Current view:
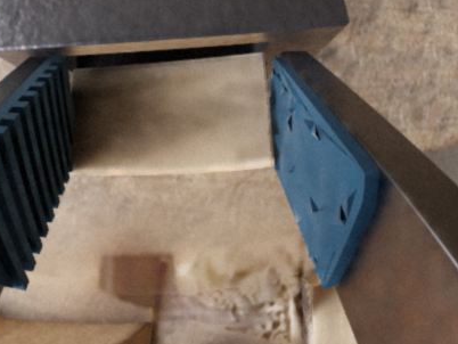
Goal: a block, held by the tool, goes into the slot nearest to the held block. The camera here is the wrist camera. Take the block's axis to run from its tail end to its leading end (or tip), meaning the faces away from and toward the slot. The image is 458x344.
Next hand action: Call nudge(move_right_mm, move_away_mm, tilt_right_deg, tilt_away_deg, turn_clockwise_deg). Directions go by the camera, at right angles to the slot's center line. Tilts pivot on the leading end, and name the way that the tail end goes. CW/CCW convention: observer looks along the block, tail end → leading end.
nudge(-1.7, -2.7, 1, 1, 7)

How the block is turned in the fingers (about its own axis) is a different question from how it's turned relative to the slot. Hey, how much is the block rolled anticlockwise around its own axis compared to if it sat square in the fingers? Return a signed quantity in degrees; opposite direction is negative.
10

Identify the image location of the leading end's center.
(170, 69)

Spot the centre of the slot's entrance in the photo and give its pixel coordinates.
(162, 61)

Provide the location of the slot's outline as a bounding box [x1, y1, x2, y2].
[52, 41, 269, 75]

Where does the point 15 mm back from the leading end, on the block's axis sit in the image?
(172, 132)

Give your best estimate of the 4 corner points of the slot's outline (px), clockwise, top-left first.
(52, 56), (269, 41), (256, 63), (76, 75)

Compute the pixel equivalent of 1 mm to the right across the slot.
4.4

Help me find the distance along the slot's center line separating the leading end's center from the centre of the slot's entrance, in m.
0.0011

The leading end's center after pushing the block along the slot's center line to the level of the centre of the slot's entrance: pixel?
(169, 64)
